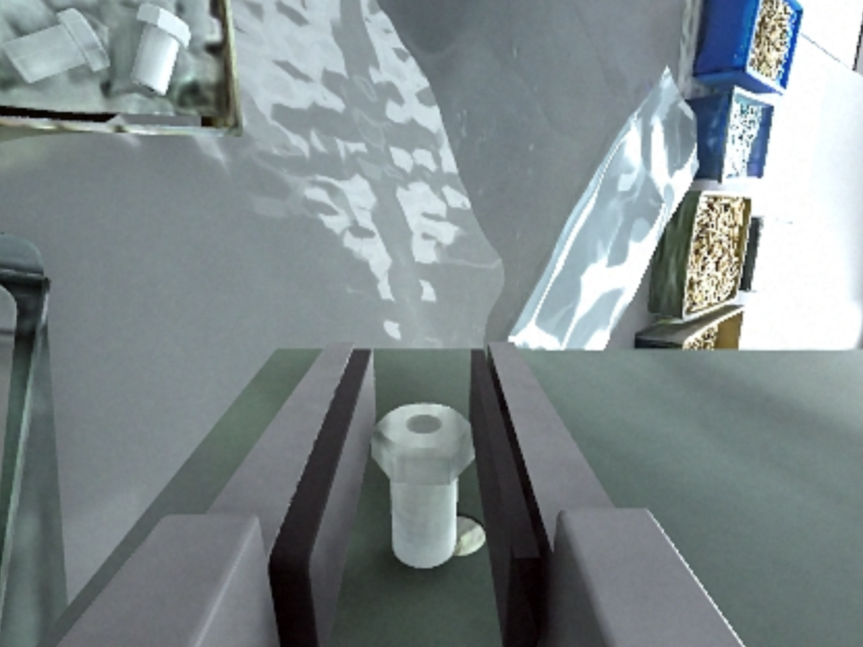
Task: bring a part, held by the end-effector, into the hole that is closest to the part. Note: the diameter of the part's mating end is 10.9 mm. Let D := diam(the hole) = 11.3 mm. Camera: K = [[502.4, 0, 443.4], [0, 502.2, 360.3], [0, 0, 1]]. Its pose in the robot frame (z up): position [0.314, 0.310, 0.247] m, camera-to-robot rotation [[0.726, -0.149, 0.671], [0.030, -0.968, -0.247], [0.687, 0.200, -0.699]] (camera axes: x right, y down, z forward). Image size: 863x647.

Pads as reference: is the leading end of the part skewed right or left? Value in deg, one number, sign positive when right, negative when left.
0
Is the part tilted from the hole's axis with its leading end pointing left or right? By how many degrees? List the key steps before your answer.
Leading end at (424, 546)
20 mm back along its center line: (423, 450)
If it were straight, that would be at (422, 450)
The difference has a component of 1.3 px right
At about 6.23 px/mm, that's 1.3 / 6.23 = 0.2 mm
Its back end leans asin(0.2 / 20) = 1° that way, so its leading end points left
Final answer: Left, 1°
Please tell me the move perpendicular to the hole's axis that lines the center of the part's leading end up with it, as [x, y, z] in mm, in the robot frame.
[7.8, 1.0, 0.1]
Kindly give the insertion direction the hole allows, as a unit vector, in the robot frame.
[0.13, -0.99, -0.10]
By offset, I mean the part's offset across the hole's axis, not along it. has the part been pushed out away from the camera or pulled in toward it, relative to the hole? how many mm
pulled in toward the camera, 5.3 mm
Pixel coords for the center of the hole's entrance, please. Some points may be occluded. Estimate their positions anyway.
(455, 533)
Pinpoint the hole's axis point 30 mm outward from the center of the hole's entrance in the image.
(457, 390)
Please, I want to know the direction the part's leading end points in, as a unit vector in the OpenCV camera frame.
[-0.01, 0.92, 0.40]
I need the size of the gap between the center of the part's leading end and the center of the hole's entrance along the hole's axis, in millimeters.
1.9 mm
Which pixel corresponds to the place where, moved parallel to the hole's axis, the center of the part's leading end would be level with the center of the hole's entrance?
(424, 554)
